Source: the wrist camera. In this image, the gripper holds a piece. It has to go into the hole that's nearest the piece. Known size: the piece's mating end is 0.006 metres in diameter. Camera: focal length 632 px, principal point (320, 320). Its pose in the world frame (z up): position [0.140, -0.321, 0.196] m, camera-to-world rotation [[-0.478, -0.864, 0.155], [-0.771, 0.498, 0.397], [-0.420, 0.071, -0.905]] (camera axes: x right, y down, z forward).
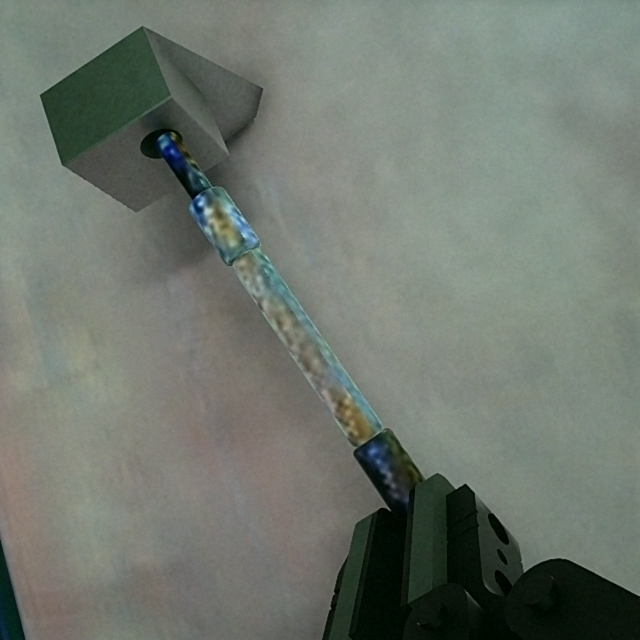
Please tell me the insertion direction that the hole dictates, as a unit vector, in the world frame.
[0.98, 0.00, -0.20]
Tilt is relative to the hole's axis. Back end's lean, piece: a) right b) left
a
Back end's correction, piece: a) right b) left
b
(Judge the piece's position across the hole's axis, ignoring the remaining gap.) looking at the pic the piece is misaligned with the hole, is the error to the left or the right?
to the right
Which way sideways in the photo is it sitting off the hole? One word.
right
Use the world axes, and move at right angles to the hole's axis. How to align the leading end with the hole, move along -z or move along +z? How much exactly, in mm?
-z, 2.0 mm
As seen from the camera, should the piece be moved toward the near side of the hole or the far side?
far
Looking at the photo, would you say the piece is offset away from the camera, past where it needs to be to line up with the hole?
No
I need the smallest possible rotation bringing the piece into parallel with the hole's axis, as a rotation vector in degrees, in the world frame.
[-1, 14, -5]
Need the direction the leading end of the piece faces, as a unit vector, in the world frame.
[1.00, 0.09, 0.05]
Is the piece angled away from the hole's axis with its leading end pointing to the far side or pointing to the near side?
near side
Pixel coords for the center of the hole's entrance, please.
(161, 144)
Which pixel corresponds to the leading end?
(164, 138)
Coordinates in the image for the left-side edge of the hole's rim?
(140, 151)
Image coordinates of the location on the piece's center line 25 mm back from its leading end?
(217, 216)
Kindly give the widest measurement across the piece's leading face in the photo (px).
24 px
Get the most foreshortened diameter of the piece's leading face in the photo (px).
12 px
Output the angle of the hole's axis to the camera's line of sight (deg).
51°
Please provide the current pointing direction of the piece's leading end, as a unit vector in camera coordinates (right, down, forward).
[-0.56, -0.81, 0.15]
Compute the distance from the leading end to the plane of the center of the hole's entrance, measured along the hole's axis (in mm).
1.1 mm
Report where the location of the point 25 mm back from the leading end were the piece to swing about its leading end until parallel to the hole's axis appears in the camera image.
(196, 218)
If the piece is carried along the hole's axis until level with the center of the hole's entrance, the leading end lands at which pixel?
(163, 134)
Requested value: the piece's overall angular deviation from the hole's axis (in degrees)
15°
